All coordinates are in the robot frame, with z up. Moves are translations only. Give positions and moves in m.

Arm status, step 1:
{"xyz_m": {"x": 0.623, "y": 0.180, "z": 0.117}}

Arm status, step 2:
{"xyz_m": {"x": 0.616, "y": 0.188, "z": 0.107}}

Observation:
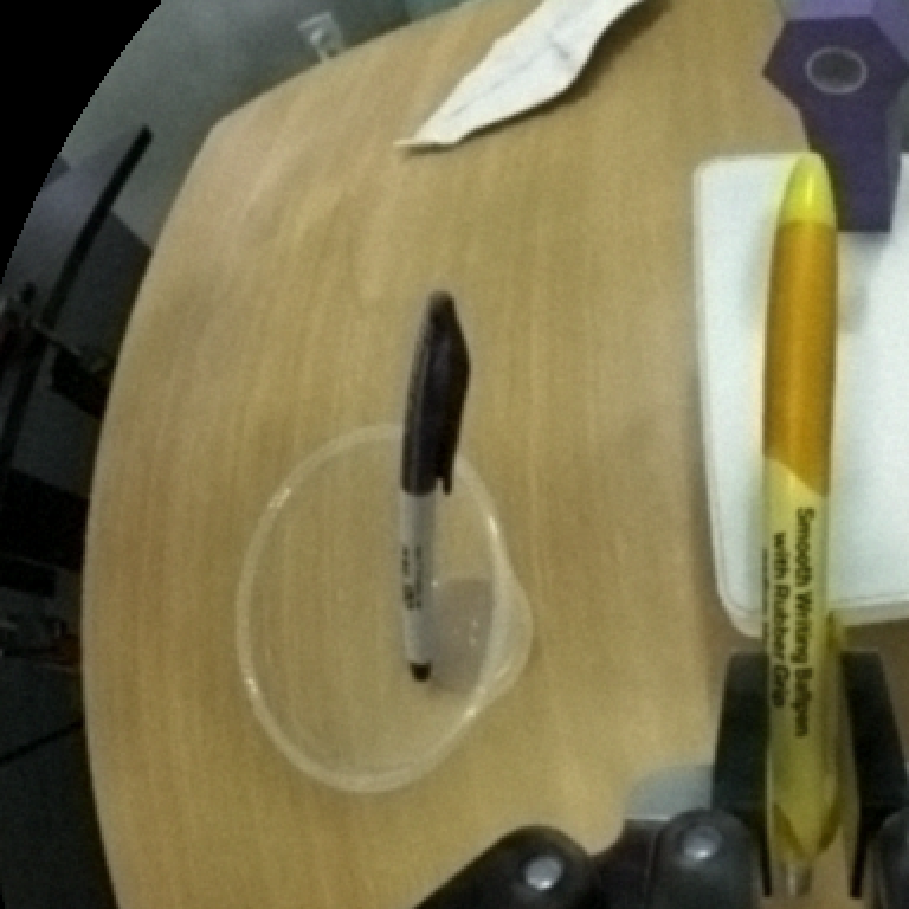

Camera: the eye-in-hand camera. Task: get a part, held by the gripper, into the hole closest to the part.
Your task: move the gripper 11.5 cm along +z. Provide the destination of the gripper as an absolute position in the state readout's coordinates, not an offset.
{"x": 0.616, "y": 0.188, "z": 0.222}
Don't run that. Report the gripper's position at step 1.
{"x": 0.623, "y": 0.180, "z": 0.117}
